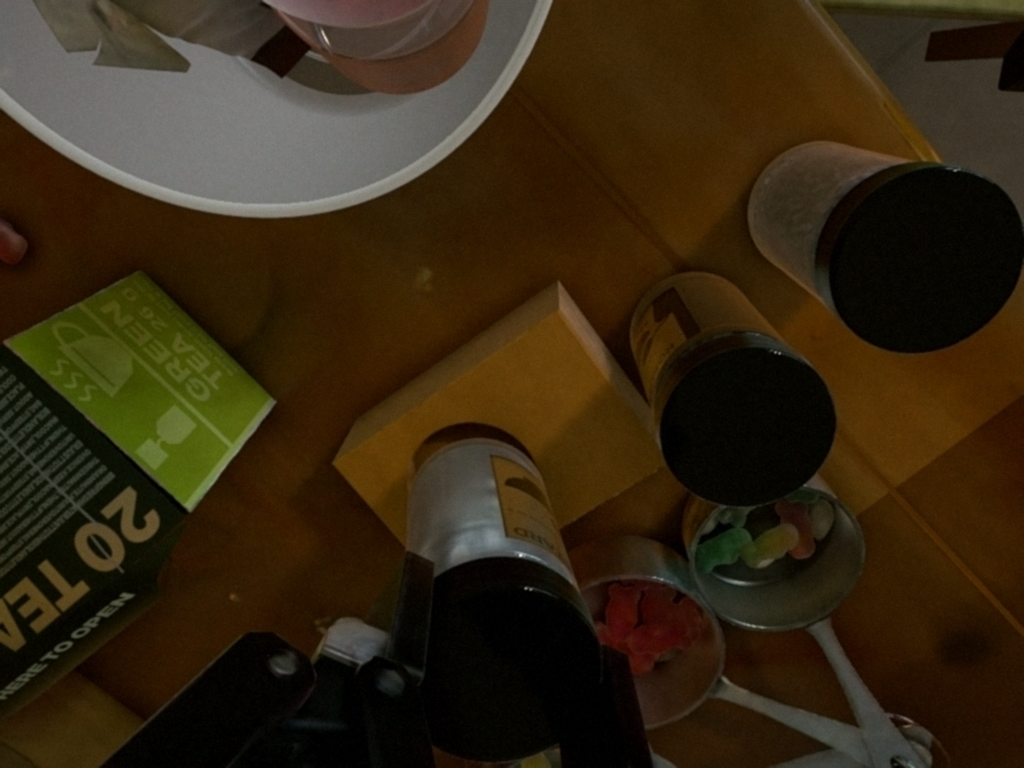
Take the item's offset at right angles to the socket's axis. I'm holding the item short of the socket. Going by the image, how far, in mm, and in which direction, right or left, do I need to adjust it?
2.3 mm, left

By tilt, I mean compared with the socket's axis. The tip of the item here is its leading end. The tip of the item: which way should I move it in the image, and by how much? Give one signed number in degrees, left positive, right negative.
-7°

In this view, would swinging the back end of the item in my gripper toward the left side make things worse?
No

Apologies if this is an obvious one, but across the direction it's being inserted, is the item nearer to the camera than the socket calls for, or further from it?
nearer

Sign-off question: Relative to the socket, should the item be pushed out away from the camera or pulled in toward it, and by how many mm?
Out away from the camera, 2.6 mm

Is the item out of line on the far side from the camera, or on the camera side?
On the camera side, 2.6 mm.

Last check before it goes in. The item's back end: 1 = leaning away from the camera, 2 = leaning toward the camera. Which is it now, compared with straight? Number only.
2
